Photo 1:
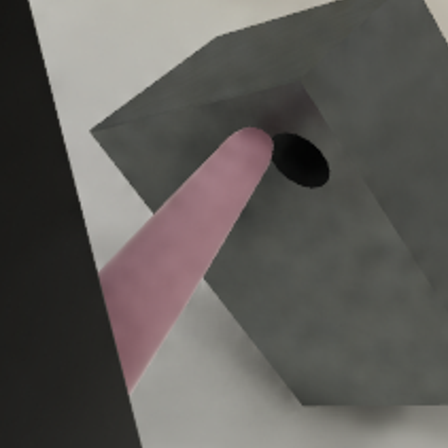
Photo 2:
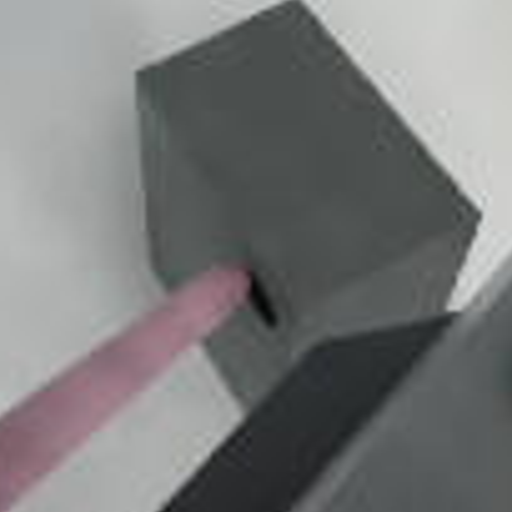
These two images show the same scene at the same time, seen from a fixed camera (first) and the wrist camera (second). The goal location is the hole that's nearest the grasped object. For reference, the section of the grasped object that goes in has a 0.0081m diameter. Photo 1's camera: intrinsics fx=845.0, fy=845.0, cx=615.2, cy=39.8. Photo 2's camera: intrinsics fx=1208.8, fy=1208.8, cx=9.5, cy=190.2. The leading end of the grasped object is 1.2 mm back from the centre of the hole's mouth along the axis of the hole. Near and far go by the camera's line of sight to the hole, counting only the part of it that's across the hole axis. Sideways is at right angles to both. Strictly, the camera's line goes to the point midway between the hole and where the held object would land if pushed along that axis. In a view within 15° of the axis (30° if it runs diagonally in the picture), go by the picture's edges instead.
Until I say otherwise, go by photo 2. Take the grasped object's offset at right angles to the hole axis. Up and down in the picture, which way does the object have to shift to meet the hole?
Down
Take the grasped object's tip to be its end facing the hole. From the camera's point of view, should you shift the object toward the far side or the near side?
The far side
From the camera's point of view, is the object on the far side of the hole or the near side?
The near side
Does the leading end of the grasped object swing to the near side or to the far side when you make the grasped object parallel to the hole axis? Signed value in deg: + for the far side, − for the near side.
-1
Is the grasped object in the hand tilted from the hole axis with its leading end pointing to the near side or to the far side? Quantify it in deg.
1° to the far side
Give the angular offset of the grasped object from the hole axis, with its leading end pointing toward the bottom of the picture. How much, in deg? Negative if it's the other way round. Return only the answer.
-11
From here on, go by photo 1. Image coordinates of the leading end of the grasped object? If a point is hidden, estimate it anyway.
[259, 137]
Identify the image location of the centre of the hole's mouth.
[298, 160]
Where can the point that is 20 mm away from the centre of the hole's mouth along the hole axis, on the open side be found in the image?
[186, 276]
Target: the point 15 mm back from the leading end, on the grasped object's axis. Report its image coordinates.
[195, 221]
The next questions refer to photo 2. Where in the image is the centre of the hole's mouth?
[258, 297]
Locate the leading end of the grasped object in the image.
[243, 271]
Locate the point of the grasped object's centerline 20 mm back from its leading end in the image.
[123, 366]
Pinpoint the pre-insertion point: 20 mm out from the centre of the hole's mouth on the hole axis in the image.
[125, 365]
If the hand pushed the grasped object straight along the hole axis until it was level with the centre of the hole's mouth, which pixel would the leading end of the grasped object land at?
[251, 267]
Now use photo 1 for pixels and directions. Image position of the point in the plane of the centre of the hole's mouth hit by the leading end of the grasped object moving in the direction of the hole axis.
[265, 131]
